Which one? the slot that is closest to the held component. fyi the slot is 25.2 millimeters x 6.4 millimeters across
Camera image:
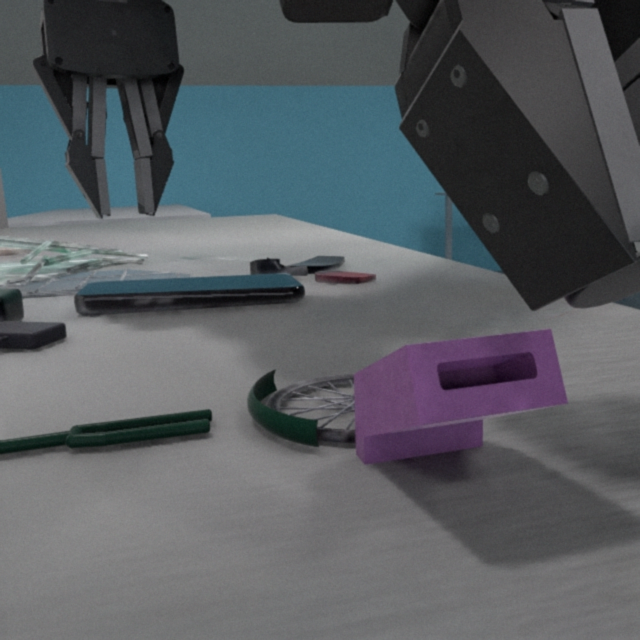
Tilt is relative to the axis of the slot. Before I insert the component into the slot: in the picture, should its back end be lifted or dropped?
Dropped

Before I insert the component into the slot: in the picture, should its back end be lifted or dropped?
Dropped

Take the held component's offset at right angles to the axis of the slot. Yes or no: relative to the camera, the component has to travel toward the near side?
Yes

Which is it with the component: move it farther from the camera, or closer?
Move it closer to the camera, 7.0 mm.

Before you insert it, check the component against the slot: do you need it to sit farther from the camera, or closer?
Closer

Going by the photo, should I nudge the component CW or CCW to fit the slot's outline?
Nudge it 6° CW.

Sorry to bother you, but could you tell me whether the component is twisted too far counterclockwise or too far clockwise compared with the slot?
Counterclockwise

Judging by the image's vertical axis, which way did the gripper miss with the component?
Up

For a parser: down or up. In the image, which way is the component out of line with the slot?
up

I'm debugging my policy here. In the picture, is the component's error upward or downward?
Upward
